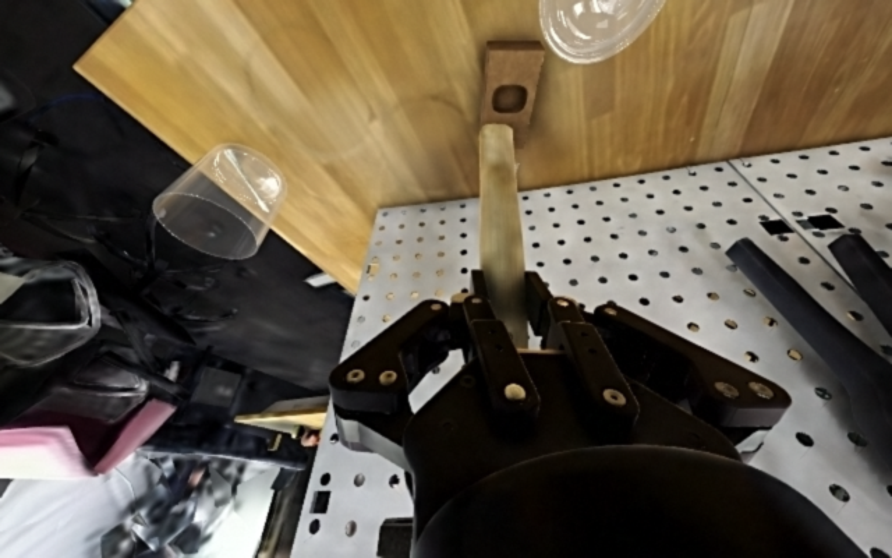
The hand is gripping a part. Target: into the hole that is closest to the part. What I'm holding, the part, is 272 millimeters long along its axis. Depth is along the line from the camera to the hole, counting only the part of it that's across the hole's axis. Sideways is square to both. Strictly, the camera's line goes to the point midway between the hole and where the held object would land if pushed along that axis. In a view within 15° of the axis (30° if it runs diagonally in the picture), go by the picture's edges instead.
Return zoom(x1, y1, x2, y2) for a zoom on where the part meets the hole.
zoom(430, 70, 610, 250)
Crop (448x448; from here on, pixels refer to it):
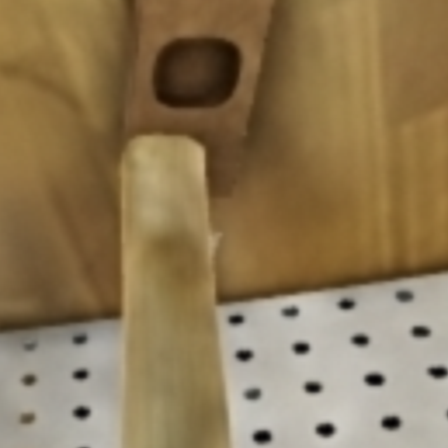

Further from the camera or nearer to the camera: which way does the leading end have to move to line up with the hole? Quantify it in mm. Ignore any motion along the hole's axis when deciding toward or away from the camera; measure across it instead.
nearer, 9 mm

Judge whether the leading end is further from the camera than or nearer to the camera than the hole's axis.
further

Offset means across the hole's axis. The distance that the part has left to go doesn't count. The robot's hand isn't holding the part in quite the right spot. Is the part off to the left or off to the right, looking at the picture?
It's off to the left.

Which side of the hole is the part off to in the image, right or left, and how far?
Left, 17 mm

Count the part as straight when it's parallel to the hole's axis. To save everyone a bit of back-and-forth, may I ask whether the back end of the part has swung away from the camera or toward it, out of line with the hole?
Away

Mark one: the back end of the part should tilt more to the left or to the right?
right

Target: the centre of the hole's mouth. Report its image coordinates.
[196, 74]

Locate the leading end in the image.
[161, 159]

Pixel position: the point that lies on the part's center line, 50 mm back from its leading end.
[166, 266]

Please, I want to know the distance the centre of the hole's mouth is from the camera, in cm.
29.6 cm

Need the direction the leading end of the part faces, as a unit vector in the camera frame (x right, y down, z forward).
[0.05, -0.89, 0.46]

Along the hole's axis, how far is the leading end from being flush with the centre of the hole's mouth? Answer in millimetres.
Unclear from this far: about 22 to 52 mm. A closer look would help.

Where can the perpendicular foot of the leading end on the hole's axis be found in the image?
[207, 115]

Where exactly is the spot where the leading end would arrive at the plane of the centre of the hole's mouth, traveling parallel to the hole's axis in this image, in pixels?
[154, 117]
